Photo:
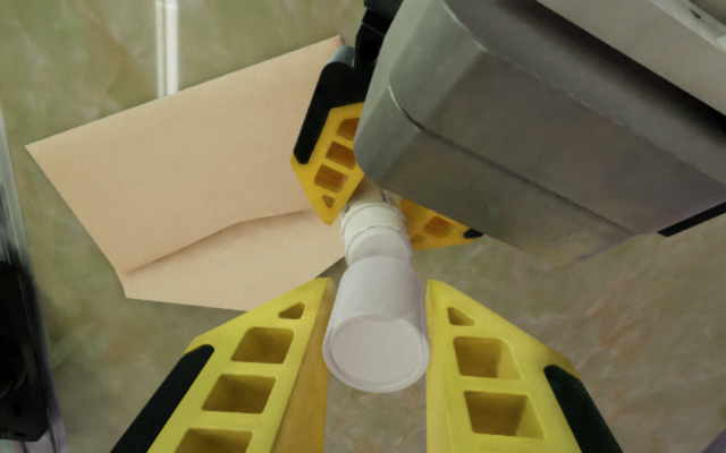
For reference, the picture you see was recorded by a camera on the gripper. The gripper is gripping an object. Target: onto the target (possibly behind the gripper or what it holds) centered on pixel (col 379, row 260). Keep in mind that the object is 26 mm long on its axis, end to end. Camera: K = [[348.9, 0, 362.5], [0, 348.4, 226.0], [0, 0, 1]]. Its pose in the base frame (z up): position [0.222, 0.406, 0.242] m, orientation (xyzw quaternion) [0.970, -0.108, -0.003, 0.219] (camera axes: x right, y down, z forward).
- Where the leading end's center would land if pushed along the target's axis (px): [378, 276]
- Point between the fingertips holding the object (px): [379, 291]

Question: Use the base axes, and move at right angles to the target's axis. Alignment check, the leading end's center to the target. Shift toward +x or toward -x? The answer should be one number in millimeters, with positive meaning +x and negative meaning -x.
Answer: 2
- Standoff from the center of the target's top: 8 mm
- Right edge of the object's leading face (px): [422, 288]

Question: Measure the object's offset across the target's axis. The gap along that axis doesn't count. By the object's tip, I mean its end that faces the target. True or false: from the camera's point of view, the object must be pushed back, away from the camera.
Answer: False
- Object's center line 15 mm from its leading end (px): [378, 324]

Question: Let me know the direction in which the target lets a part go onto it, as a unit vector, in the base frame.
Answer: [0.00, 0.00, -1.00]
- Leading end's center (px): [380, 291]

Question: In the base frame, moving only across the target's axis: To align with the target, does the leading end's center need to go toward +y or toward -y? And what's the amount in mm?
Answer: 6 mm +y
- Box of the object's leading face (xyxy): [339, 255, 422, 323]

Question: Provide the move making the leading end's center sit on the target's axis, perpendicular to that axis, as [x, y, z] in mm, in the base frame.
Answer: [1.6, 5.6, 0.0]

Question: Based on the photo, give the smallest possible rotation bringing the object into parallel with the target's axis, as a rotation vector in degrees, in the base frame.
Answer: [2, 7, 0]

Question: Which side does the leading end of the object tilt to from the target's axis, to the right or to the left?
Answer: Right

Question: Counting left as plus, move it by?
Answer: -1 mm

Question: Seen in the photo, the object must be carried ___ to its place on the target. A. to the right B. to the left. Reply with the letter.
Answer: A
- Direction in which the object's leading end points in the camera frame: [0.09, -0.42, 0.90]

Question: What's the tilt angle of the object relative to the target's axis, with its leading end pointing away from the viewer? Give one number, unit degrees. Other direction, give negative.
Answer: 1
